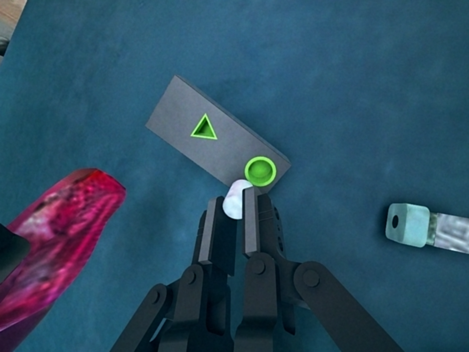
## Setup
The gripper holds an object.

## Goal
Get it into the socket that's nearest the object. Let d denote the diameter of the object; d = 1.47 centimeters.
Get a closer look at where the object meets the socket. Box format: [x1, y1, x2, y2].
[200, 120, 300, 220]
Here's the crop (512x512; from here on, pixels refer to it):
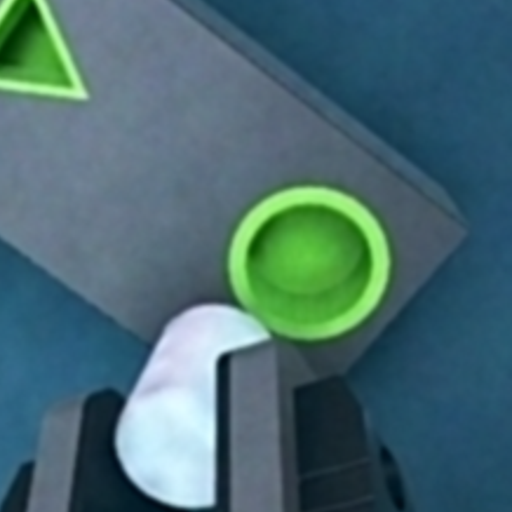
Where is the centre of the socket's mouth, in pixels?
[308, 265]
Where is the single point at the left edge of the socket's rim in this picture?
[244, 264]
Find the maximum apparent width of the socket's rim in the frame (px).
128
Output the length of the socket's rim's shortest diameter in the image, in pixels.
121
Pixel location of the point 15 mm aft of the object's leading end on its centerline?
[193, 423]
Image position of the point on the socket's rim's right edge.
[372, 265]
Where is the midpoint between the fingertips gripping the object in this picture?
[201, 468]
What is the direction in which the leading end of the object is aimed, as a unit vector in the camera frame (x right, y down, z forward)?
[0.23, -0.44, 0.87]
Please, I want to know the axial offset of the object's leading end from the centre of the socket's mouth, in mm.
7.5
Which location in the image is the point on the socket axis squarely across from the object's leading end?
[310, 283]
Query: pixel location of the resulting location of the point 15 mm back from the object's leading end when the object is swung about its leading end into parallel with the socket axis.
[214, 405]
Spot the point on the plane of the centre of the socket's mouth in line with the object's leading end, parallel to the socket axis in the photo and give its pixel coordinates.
[223, 334]
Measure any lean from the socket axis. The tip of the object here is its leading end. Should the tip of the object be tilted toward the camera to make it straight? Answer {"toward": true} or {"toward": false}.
{"toward": false}
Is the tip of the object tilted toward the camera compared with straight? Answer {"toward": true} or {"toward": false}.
{"toward": true}
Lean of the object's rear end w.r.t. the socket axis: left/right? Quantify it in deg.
9° left
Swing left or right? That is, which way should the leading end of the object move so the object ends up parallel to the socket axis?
left
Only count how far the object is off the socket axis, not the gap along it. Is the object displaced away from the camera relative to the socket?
Yes
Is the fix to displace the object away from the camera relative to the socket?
No
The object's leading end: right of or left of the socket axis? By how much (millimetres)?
10.5 mm left
